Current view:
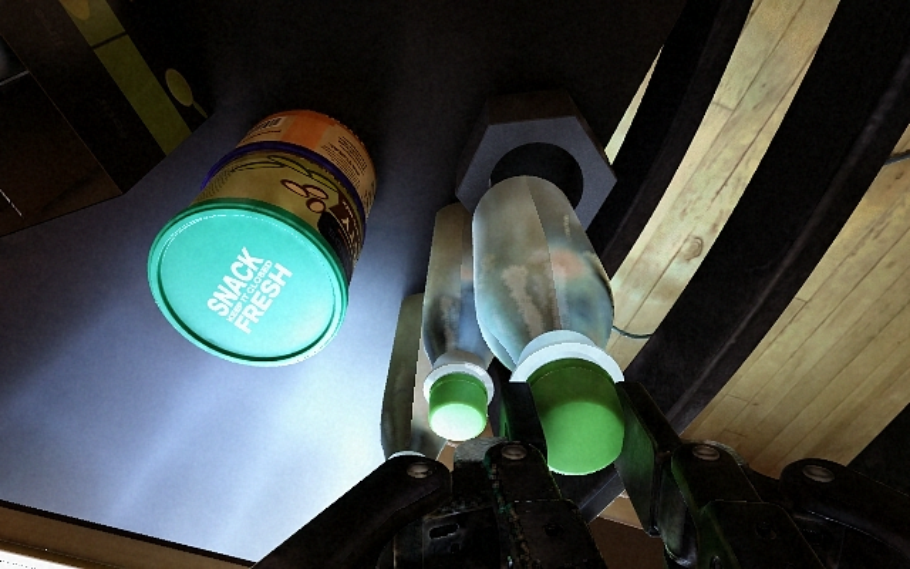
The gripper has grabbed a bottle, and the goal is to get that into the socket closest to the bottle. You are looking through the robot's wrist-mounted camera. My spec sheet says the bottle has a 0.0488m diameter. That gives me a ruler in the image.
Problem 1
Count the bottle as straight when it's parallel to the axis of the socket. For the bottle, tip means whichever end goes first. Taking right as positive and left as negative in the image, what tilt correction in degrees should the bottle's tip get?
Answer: 2.6°

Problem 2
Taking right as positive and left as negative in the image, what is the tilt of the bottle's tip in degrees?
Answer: -2.6°

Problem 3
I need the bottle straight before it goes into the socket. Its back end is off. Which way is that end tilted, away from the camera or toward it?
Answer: Toward the camera.

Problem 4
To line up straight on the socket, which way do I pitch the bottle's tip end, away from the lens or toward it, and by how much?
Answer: Toward the lens, 9.0°

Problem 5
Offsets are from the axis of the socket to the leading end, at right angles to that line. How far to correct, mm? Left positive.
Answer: -9 mm
